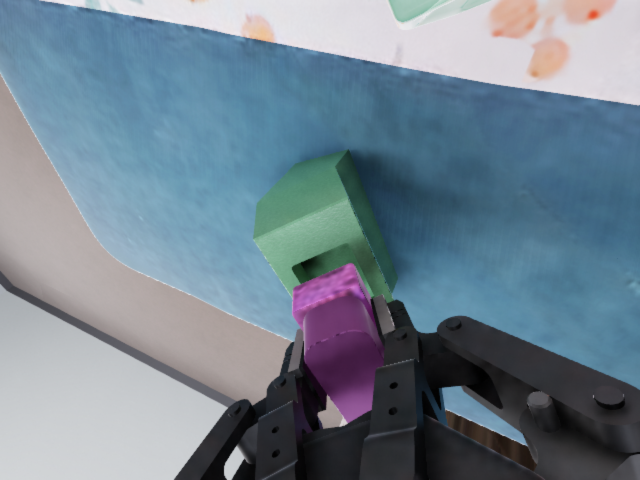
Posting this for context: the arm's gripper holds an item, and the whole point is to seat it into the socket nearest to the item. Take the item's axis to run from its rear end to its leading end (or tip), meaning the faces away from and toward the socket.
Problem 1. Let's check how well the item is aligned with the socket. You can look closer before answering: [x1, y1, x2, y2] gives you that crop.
[200, 160, 470, 430]
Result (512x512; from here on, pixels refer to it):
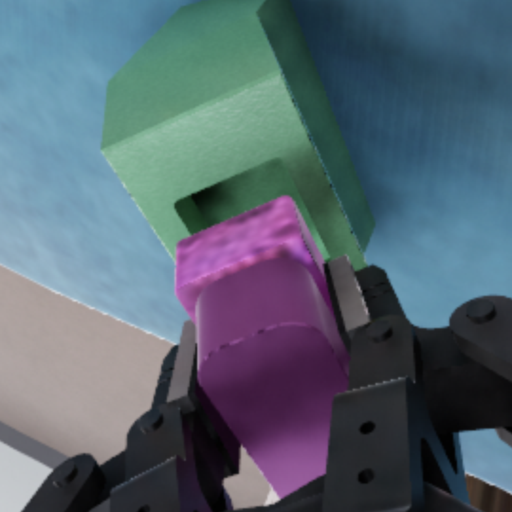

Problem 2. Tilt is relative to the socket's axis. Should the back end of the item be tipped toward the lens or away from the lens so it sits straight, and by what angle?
Away from the lens, 5°

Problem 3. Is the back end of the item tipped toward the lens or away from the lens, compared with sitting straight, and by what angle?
Toward the lens, 5°

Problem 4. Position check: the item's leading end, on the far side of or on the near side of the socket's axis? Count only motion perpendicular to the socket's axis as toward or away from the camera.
Near side

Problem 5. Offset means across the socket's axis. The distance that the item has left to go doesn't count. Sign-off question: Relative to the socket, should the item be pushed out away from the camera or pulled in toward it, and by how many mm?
Out away from the camera, 6.3 mm

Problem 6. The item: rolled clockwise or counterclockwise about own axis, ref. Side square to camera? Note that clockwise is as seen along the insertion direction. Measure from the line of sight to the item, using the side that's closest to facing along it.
Counterclockwise

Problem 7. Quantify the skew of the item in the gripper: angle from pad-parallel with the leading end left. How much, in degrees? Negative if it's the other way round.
0
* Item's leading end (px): [280, 305]
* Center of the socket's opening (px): [268, 257]
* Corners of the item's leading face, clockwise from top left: [172, 242], [289, 192], [375, 361], [273, 400]
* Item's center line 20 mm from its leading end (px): [290, 359]
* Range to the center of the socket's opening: 21.0 cm
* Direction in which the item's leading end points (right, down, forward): [-0.05, -0.46, 0.89]
